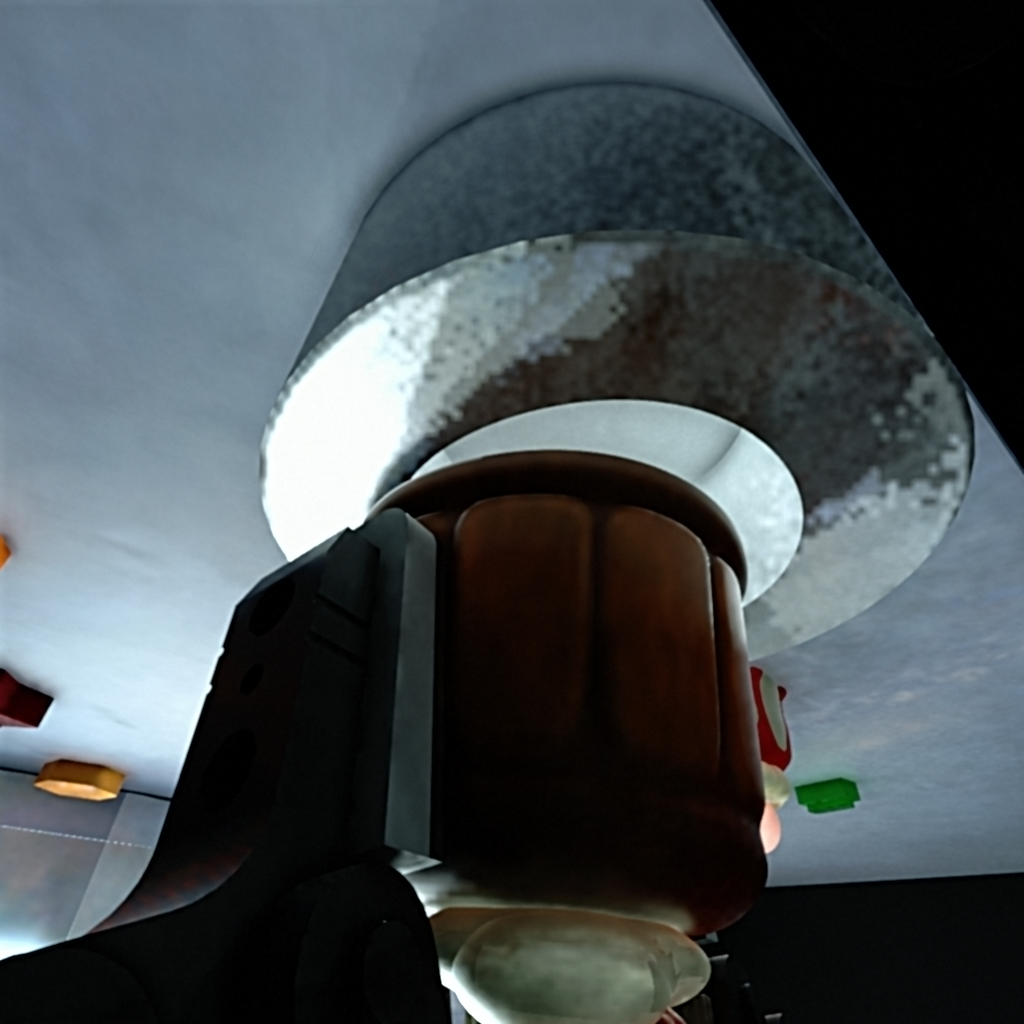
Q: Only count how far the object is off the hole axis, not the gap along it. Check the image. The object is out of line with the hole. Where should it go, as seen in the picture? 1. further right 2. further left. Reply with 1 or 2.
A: 1
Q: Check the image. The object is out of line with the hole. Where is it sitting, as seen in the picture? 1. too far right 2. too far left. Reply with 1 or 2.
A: 2
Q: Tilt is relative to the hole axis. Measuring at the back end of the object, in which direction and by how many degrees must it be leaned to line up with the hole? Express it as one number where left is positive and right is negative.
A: -2°
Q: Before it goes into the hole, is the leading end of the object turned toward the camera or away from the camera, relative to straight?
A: toward
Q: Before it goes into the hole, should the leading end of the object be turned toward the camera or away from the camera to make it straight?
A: away
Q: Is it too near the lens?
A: No
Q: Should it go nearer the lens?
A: Yes
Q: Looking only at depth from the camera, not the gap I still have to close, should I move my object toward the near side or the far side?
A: Toward the near side.
